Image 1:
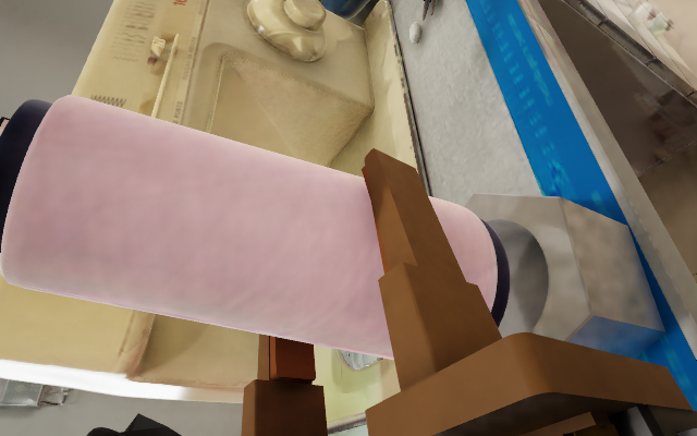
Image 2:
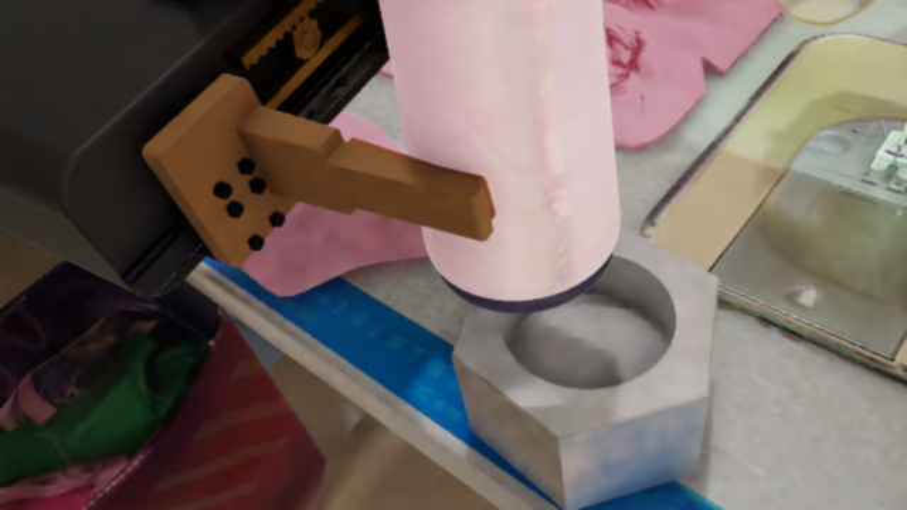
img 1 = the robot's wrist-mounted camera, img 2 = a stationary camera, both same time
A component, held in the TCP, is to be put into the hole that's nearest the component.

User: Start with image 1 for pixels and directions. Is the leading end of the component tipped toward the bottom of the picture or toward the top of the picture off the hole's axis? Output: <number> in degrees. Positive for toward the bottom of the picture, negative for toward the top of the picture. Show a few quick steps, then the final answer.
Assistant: Leading end at [449, 285]
50 mm back along its center line: [309, 252]
If it were straight, that would be at [308, 253]
The difference has a component of 1.8 px toward the top of the picture
At about 3.83 px/mm, that's 1.8 / 3.83 = 0.5 mm
Its back end leans asin(0.5 / 50) = 1° that way, so its leading end points toward the bottom of the picture
=> 1

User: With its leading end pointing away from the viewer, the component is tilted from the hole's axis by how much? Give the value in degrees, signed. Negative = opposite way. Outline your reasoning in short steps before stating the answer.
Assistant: If it were straight, the component would be seen about 47° from end-on
It's seen about 47° from end-on
Its back end leans 47 - 47 = 0°
=> 0

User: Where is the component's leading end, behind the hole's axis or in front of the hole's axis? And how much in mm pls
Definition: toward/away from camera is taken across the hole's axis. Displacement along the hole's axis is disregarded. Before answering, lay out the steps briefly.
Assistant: Image 1: leading end at [449, 285], hole at [488, 283]
Image 2: leading end at [523, 244], hole at [586, 315]
Let g be the gap along the axis, d the offset away from image 1's camera, and s the offset downward in image 1
s ≈ 4.0 mm
In image 1 it looks 11.4 mm out along the axis: 0.67 g + 0.74 d - 0.01 s = 11.4
In image 2 it looks -15.4 mm across the axis (right is positive): 0.93 d - 0.37 s = -15.4
Solving: g = 33.6 mm, d = -15.0 mm
=> in front, 15.0 mm
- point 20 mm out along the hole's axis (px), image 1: [450, 273]
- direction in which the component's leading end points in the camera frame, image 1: [0.85, 0.25, 0.47]
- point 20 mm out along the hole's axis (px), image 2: [583, 270]
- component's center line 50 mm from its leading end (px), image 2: [501, 86]
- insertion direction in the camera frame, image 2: [0.16, 0.68, 0.72]
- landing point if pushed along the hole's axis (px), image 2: [533, 322]
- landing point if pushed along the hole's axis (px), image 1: [518, 301]
